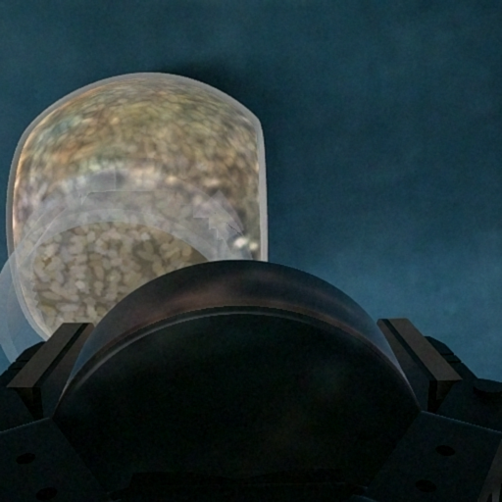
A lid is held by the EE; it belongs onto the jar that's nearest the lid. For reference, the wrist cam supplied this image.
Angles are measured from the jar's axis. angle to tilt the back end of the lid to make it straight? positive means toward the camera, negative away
-7°
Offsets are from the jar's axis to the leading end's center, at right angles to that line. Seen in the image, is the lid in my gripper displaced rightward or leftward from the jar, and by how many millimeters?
Rightward, 27.0 mm
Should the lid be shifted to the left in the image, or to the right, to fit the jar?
It should be shifted to the left.
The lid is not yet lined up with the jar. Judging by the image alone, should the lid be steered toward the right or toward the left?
Toward the left
